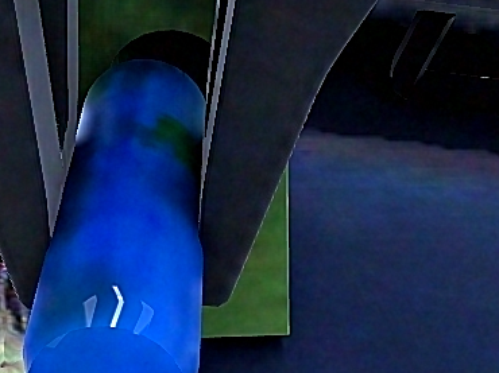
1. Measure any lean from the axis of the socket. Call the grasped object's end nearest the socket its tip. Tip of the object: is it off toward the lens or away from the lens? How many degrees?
Away from the lens, 3.8°

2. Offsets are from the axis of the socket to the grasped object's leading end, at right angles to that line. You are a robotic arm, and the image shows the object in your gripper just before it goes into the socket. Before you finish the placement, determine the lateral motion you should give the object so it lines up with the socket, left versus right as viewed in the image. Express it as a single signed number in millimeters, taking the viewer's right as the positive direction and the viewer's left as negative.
+2.5 mm

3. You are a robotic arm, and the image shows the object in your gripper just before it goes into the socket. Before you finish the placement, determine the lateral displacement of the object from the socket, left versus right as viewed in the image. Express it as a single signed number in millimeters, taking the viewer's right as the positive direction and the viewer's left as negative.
-2.5 mm

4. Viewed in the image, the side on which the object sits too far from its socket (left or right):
Left

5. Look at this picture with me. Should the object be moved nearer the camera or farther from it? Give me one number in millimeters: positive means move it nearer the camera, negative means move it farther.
+2.0 mm

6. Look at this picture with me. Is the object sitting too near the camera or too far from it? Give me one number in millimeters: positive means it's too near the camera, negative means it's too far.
-2.0 mm
